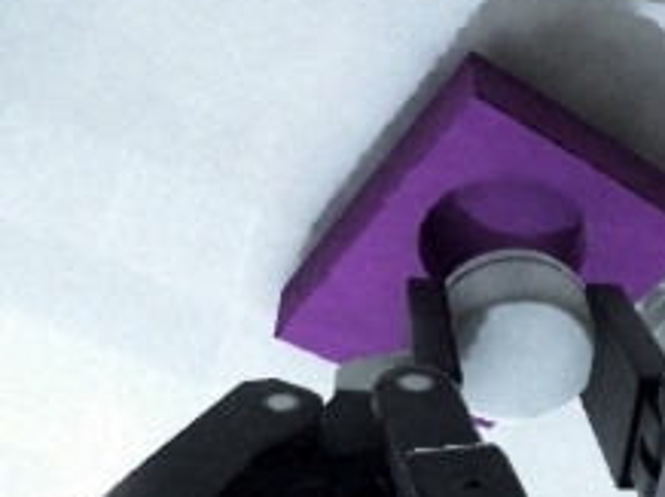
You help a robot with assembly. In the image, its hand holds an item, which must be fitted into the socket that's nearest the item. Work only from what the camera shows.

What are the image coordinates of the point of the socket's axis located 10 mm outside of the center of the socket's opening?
(507, 276)
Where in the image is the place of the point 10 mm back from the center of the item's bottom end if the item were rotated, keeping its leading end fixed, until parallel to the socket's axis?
(513, 356)
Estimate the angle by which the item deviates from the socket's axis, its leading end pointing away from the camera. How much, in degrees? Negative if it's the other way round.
+11
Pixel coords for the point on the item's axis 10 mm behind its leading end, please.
(515, 348)
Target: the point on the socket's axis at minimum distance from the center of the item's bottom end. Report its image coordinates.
(510, 318)
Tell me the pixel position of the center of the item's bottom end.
(509, 317)
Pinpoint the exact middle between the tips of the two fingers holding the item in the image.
(509, 328)
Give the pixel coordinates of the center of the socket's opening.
(504, 244)
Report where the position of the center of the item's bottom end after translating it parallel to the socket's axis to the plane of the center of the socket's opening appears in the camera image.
(503, 242)
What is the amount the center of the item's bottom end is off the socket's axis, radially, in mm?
0.5
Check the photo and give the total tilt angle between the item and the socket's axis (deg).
12
